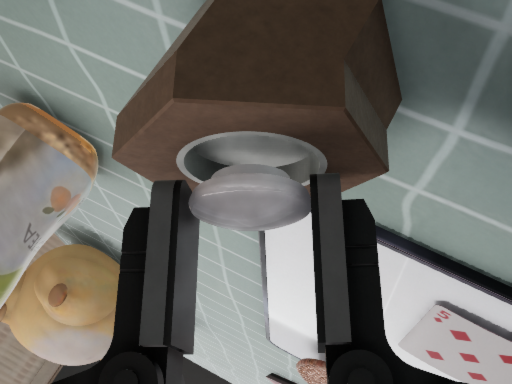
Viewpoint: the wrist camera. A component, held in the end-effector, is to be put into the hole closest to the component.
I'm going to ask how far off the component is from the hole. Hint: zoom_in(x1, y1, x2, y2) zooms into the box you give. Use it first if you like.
zoom_in(140, 60, 380, 300)
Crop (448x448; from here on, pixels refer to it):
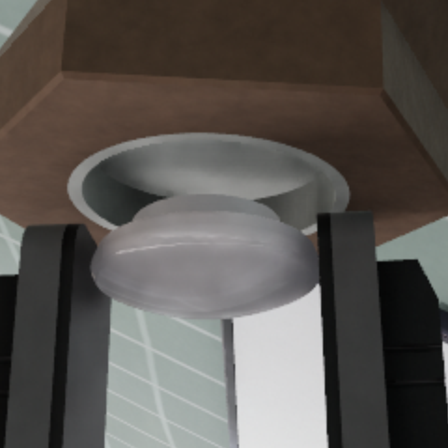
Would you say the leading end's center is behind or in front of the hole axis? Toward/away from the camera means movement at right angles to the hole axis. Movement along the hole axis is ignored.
in front
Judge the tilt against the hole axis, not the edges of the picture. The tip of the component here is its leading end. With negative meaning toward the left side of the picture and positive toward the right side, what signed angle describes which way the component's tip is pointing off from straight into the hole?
-2°
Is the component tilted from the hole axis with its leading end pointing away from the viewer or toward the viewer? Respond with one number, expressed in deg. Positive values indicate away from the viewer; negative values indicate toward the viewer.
0
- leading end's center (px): [206, 224]
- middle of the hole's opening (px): [208, 198]
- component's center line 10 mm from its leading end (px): [206, 296]
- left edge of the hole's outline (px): [82, 194]
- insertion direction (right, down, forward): [0.03, -0.93, 0.36]
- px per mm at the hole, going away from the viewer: 3.0
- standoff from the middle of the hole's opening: 0.46 cm
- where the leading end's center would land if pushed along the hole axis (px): [207, 192]
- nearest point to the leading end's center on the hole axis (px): [207, 230]
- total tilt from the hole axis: 2 degrees
